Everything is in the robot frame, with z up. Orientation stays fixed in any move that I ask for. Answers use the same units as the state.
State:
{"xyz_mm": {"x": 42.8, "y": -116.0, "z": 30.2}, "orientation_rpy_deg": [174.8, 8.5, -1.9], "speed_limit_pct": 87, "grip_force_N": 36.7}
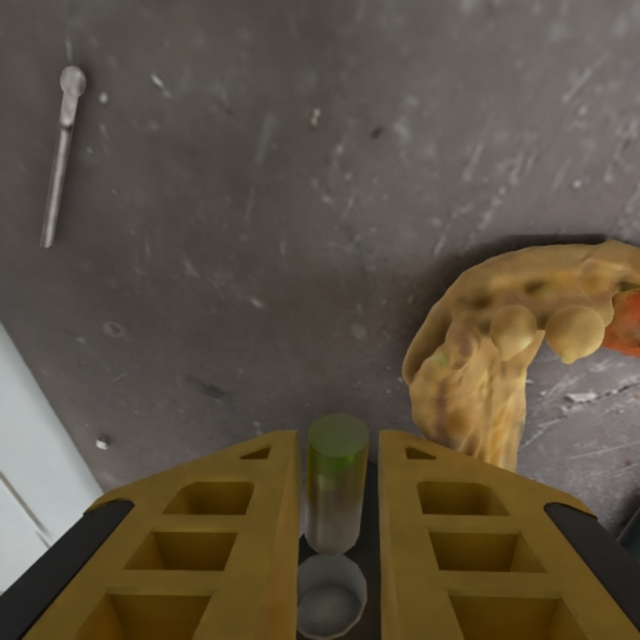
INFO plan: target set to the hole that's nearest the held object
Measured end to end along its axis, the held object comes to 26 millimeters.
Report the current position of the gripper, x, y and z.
{"x": 42.8, "y": -116.0, "z": 30.2}
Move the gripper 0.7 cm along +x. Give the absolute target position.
{"x": 49.8, "y": -116.0, "z": 30.2}
